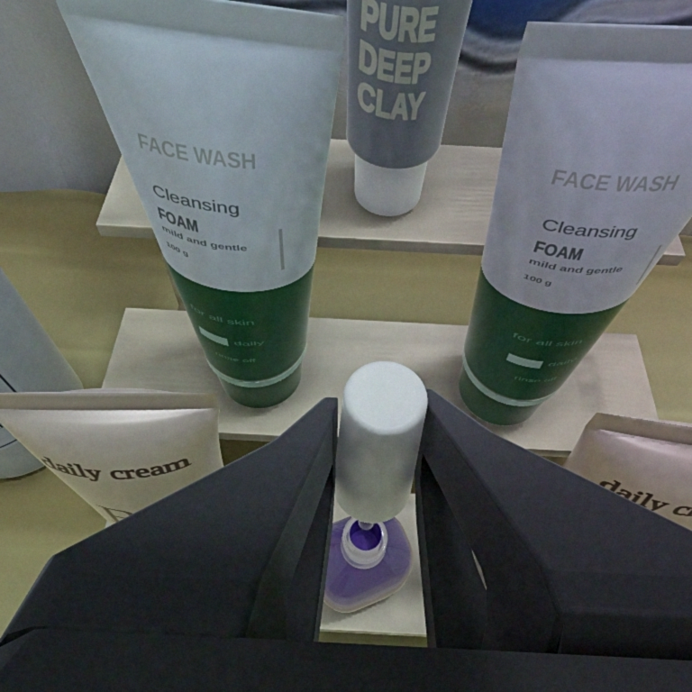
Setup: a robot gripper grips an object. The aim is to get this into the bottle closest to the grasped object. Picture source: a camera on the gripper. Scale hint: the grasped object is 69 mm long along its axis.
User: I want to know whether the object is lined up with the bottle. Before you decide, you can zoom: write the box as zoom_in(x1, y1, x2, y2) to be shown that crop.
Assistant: zoom_in(300, 470, 420, 590)
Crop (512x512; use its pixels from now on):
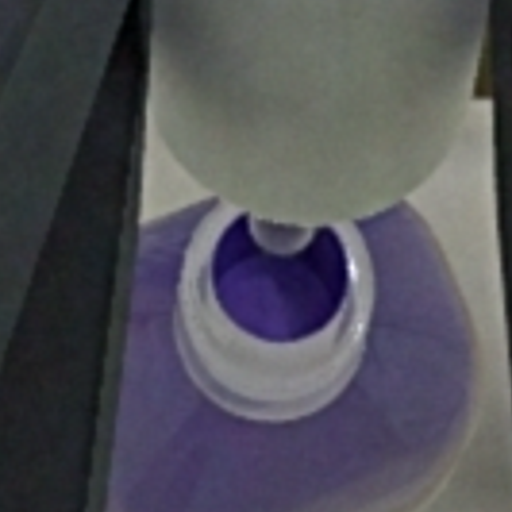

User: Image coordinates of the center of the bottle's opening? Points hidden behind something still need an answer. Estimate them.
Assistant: (280, 270)

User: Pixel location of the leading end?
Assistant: (280, 229)

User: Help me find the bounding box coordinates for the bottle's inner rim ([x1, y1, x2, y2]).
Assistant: [212, 202, 348, 340]

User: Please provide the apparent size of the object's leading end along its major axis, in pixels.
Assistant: 66 px

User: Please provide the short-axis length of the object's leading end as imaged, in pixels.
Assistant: 63 px

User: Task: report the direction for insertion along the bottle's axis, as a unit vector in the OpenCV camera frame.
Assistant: [-0.03, 0.54, 0.84]

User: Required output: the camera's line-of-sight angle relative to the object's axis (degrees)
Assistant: 18°

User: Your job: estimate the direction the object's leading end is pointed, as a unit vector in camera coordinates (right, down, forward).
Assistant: [-0.02, 0.56, 0.83]

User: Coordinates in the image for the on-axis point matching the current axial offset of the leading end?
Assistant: (294, 203)

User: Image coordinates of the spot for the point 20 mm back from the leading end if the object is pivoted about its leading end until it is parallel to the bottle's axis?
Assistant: (301, 123)

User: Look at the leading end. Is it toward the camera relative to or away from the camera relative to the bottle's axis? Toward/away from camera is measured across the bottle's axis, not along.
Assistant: Toward

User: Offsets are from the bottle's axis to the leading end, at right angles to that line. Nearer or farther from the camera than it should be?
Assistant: nearer

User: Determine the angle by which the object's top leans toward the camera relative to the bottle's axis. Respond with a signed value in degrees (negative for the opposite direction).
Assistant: -1
